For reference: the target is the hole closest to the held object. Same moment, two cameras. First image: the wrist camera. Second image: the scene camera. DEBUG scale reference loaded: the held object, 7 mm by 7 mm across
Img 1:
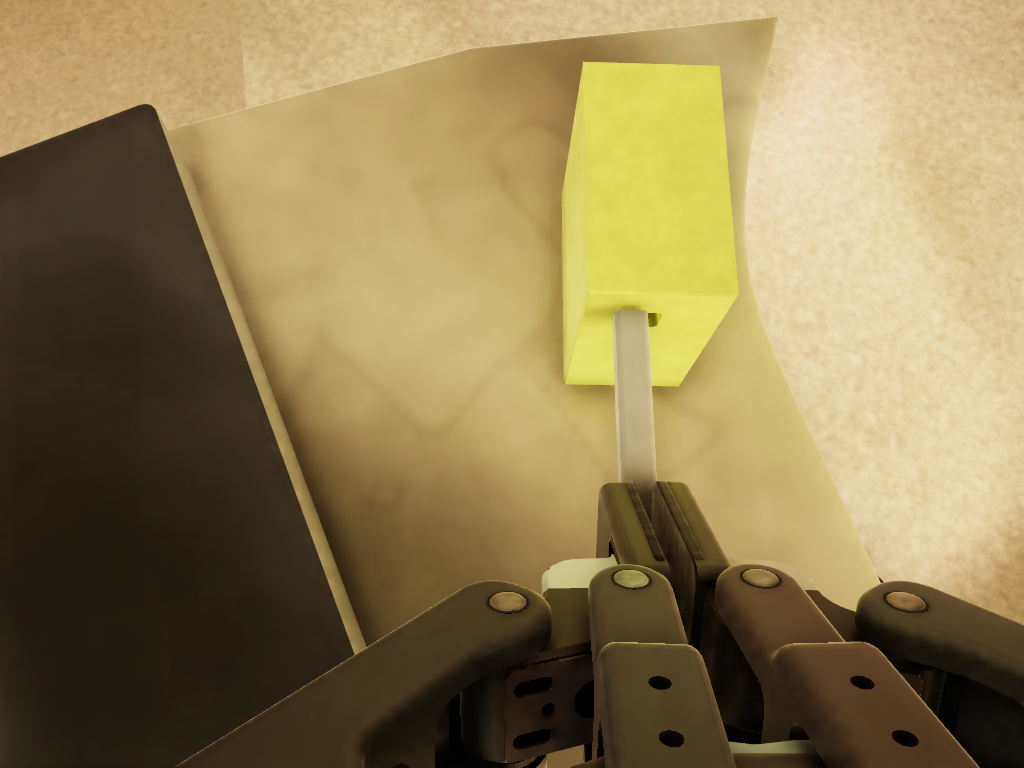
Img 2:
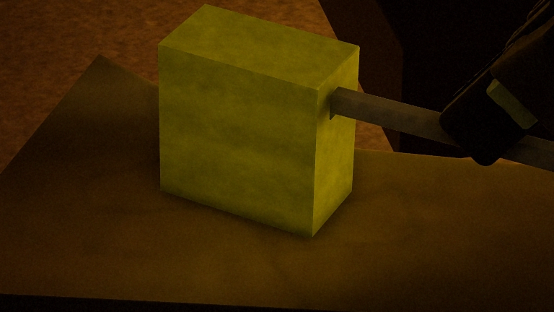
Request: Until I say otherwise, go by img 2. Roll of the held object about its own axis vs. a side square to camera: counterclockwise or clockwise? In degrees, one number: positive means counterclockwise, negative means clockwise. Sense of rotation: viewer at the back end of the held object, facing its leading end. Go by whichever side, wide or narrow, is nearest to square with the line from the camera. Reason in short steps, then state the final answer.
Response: Across its leading end, its midline runs from x=334, y=108 to x=334, y=90
Square to the camera, that would run from x=331, y=110 to x=337, y=88
So it's rolled about 35° counterclockwise
Answer: 35
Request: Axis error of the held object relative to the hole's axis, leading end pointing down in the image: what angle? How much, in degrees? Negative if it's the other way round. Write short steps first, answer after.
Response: Leading end at x=334, y=99
50 mm back along its center line: x=481, y=138
If it were straight, that would be at x=481, y=141
The difference has a component of 3.7 px up in the image
At about 3.27 px/mm, that's 3.7 / 3.27 = 1.1 mm
Its back end leans asin(1.1 / 50) = 1° that way, so its leading end points down in the image
Answer: 1
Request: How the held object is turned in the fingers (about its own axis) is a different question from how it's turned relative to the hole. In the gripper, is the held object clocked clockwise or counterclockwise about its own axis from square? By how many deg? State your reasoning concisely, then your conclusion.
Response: Across its leading end, its midline runs from x=334, y=108 to x=334, y=90
Square in the fingers, that would run from x=334, y=109 to x=334, y=90
So it's rolled about 1° counterclockwise
Answer: 1 degree counterclockwise
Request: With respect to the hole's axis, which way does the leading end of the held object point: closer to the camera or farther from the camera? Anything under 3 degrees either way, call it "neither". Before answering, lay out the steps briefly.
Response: If it were straight, the held object would be seen about 69° from end-on
It's seen about 69° from end-on
Its back end leans 69 - 69 = 0°
Answer: neither
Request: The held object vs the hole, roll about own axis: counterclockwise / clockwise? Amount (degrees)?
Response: 2 degrees counterclockwise
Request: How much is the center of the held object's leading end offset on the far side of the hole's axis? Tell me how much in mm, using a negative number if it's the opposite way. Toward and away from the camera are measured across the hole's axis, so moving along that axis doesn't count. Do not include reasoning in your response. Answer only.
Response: -5.7
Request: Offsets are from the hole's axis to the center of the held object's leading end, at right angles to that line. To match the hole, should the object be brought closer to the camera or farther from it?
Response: Farther
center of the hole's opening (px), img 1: x=642, y=319
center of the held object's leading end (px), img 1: x=629, y=317
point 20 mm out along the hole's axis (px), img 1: x=646, y=406
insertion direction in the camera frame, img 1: [0.01, -0.94, 0.33]
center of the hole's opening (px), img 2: x=334, y=105
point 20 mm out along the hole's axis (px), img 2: x=391, y=122
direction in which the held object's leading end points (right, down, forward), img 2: [-0.89, -0.25, 0.38]
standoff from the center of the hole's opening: 1.5 mm
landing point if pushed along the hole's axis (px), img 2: x=330, y=98
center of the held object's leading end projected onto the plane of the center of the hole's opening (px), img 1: x=629, y=310
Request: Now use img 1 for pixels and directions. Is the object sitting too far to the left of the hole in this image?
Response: Yes
